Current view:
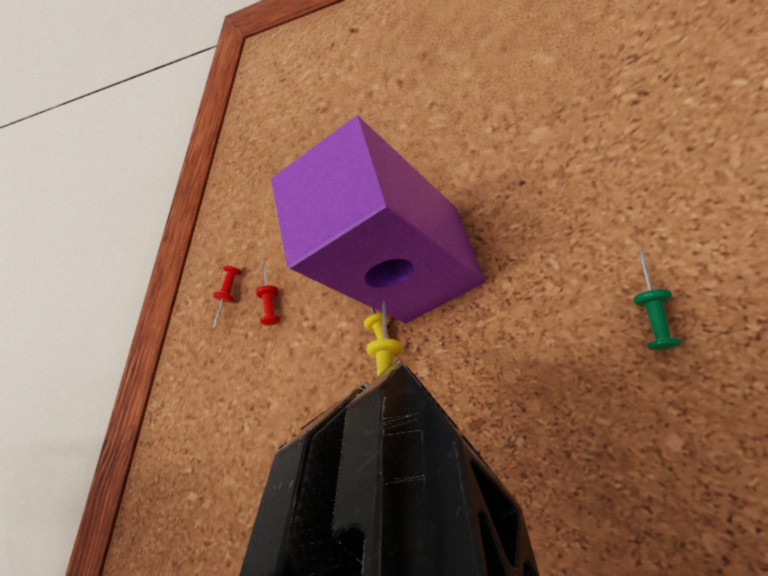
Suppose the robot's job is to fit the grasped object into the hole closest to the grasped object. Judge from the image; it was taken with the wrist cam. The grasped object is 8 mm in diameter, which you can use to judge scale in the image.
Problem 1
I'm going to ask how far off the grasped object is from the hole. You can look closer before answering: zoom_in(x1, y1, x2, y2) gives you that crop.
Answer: zoom_in(270, 190, 470, 390)
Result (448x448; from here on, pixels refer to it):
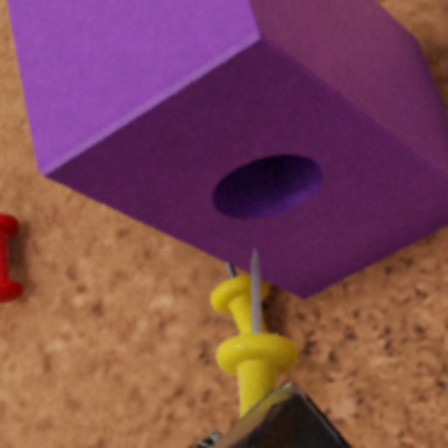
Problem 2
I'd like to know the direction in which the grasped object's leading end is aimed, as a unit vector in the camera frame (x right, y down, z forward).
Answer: [-0.02, -0.86, 0.51]
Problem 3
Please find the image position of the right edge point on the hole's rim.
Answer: x=322, y=172
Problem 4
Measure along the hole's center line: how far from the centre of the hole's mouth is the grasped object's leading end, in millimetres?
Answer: 8.6 mm
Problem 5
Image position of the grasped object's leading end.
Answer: x=254, y=247
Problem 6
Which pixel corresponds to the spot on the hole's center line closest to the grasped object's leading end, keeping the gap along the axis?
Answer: x=287, y=255
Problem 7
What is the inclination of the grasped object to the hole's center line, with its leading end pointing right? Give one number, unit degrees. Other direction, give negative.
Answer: 12.5
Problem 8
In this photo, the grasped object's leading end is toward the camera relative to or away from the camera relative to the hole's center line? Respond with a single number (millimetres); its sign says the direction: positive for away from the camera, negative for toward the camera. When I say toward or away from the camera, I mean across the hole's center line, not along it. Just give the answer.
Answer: -3.8
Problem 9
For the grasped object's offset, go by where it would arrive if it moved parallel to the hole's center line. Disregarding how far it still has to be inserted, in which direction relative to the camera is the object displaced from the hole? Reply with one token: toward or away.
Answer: toward
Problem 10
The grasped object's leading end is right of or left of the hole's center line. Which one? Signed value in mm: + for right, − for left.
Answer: -3.0
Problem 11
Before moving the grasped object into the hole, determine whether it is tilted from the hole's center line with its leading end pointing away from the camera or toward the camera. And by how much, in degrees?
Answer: 2.3° away
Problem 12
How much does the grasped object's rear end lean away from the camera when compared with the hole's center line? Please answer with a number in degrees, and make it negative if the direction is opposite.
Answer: -2.3
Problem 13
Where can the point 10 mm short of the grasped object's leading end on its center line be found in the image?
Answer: x=256, y=336
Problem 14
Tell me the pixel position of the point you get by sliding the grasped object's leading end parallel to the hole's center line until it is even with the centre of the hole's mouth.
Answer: x=235, y=178
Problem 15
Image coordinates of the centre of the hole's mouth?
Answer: x=267, y=187
